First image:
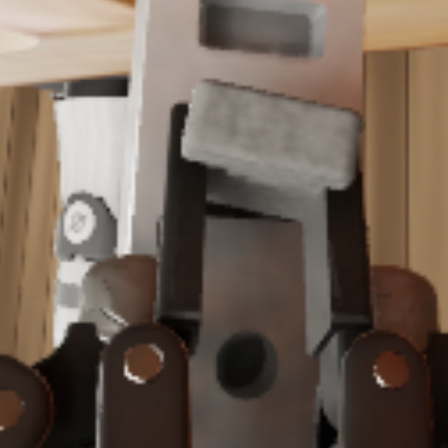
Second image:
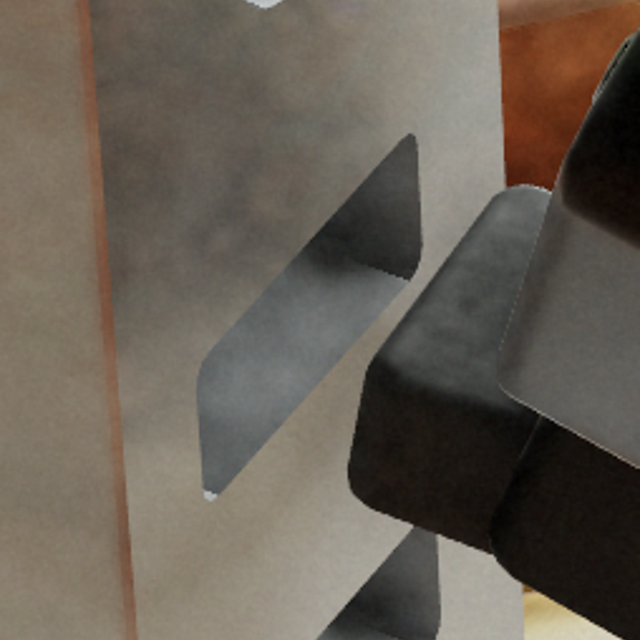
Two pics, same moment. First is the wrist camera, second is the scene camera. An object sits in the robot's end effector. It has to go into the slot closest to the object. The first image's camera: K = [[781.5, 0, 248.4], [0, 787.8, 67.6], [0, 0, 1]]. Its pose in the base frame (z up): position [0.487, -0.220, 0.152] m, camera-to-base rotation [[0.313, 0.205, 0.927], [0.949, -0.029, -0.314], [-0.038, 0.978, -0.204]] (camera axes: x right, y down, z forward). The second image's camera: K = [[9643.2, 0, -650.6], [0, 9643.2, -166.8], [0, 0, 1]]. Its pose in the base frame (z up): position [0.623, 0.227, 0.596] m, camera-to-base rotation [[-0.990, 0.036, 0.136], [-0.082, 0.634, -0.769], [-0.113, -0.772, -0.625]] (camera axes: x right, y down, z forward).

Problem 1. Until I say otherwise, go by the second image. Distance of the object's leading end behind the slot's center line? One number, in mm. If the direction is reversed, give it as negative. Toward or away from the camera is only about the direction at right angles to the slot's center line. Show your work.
The second image: leading end at (419, 333), slot at (311, 315)
The first image: leading end at (251, 182), slot at (255, 187)
Let g be the gap along the axis, d the offset away from the second image's camera, and s the offset downward in the second image
s ≈ -1.5 mm
In the second image it looks 7.4 mm out along the axis: 0.91 g + 0.41 d = 7.4
In the first image it looks -1.3 mm across the axis (down is positive): -0.87 d - 0.48 s = -1.3
Solving: g = 7.1 mm, d = 2.3 mm
So: 2.3
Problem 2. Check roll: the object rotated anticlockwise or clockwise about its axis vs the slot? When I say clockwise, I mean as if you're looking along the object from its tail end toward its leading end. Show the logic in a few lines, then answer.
Across its leading end, its midline runs from (406, 400) to (432, 264)
Matched to the slot, that would run from (411, 392) to (426, 272)
So it's rolled about 10° clockwise
So: Clockwise
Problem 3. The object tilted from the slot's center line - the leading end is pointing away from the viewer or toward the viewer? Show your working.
If it were straight, the object would be seen about 66° from end-on
It's seen about 77° from end-on
Its tail end leans 77 - 66 = 11° away from the viewer, so its leading end points toward the viewer
So: Toward
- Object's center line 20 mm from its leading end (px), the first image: (261, 159)
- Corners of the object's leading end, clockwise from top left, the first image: (192, 140), (319, 168), (310, 224), (180, 196)
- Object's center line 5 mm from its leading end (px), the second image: (485, 357)
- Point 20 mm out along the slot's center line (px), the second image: (561, 409)
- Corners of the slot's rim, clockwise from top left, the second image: (416, 122), (423, 265), (204, 511), (194, 368)
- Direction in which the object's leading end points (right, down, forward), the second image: [-0.88, -0.33, 0.33]
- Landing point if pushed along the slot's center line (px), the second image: (331, 300)
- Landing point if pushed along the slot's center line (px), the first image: (243, 183)
